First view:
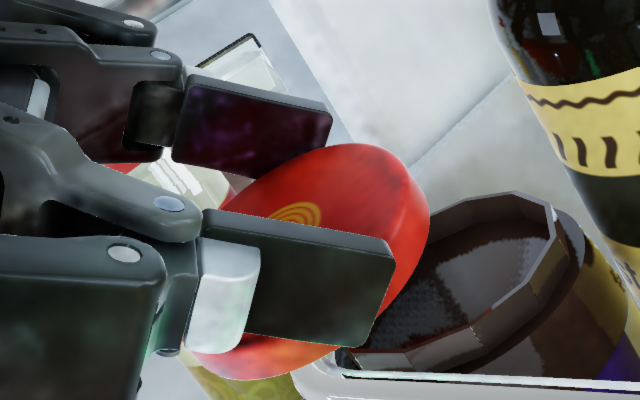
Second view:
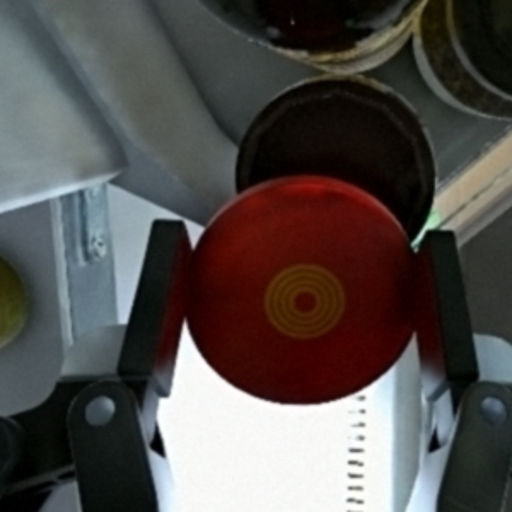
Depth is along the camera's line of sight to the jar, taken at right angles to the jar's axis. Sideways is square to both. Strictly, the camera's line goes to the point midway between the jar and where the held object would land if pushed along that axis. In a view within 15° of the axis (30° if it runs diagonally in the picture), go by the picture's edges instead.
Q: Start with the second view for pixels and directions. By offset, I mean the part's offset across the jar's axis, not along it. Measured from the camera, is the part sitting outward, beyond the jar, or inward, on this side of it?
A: Outward

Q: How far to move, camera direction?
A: 26.2 mm toward the camera.

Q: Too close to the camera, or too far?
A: Too far.

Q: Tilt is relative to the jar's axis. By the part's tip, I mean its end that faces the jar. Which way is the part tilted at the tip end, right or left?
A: Left

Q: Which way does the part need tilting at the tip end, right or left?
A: Right

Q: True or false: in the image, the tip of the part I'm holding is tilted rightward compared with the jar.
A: False
